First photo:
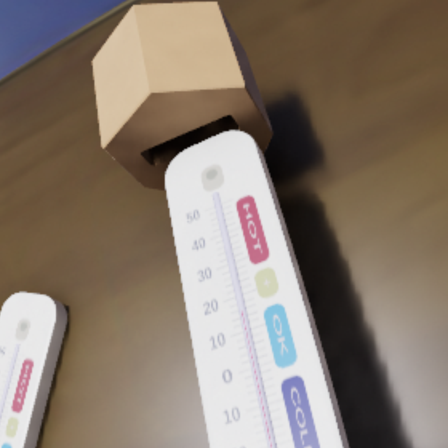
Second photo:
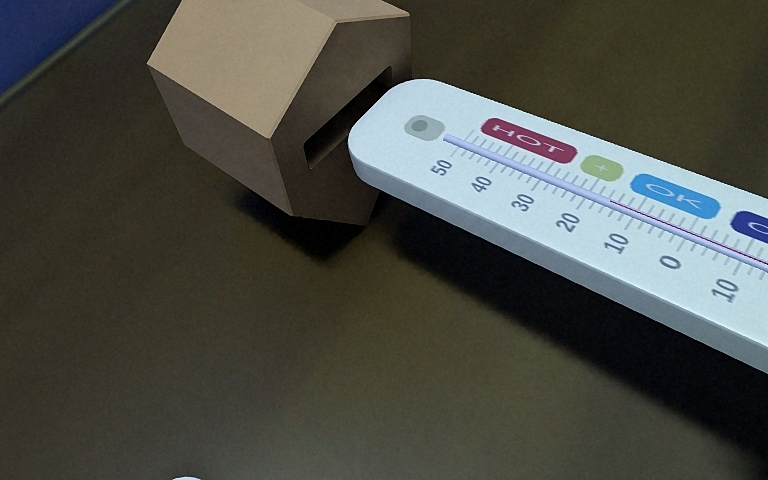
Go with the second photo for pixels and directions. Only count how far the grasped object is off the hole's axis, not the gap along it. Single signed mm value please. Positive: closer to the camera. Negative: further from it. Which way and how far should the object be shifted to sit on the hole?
5.0

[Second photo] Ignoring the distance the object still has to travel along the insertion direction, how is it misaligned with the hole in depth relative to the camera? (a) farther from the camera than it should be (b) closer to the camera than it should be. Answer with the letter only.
a

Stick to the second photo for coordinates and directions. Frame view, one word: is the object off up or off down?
up

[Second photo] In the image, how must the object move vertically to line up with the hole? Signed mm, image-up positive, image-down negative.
-2.1 mm

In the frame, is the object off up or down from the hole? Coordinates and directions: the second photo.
up

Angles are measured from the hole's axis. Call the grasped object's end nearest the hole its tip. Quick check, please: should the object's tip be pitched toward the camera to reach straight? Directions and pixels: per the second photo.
Yes

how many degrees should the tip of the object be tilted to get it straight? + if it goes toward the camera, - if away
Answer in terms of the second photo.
+4.7°

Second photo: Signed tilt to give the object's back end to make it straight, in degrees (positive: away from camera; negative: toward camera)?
+4.7°

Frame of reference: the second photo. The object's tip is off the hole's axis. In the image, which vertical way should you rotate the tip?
Up

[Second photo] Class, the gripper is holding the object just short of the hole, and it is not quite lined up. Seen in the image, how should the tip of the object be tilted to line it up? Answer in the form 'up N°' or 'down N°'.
up 5.5°
